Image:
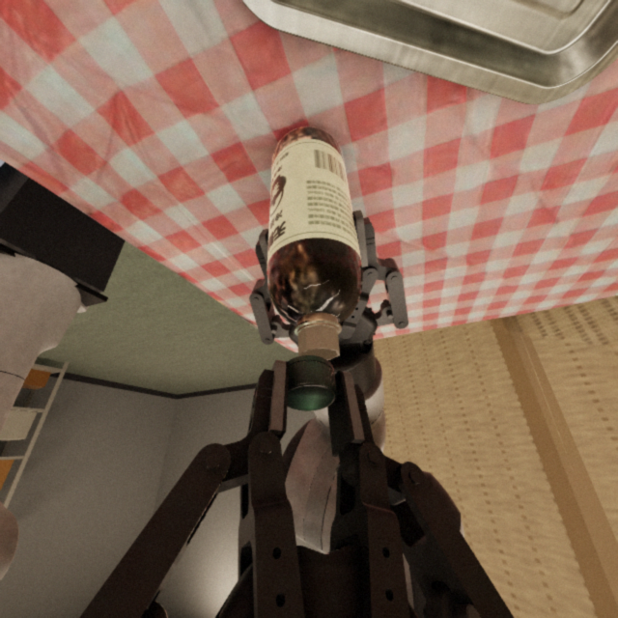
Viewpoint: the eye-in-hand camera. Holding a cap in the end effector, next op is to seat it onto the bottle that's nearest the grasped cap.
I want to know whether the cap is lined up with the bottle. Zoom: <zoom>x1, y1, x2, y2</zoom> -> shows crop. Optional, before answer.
<zoom>250, 300, 380, 430</zoom>
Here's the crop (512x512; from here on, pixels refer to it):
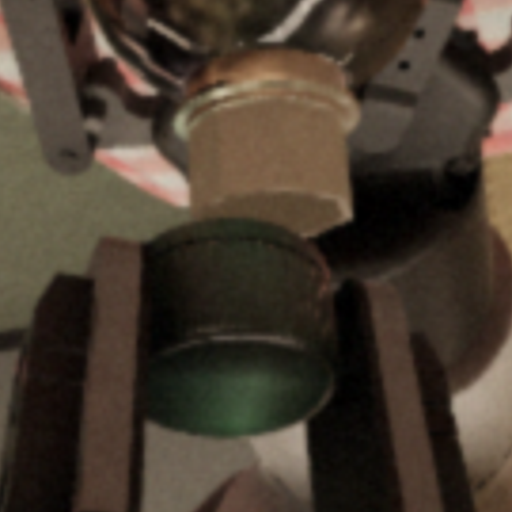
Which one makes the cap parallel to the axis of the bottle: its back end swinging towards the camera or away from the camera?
Away
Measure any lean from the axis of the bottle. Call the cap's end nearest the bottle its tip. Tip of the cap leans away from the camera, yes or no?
Yes
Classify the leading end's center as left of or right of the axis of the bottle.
Left
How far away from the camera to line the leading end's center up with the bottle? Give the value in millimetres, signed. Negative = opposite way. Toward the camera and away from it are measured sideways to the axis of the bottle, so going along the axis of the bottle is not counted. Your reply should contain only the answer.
-3.0
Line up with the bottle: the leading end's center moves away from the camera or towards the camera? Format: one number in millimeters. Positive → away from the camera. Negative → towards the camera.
-3.0
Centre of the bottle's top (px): (272, 216)
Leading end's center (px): (226, 280)
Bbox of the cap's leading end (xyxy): [125, 216, 328, 336]
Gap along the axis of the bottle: 8.3 mm
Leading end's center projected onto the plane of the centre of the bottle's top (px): (224, 225)
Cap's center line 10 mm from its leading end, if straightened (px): (229, 351)
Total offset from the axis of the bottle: 7.8 mm
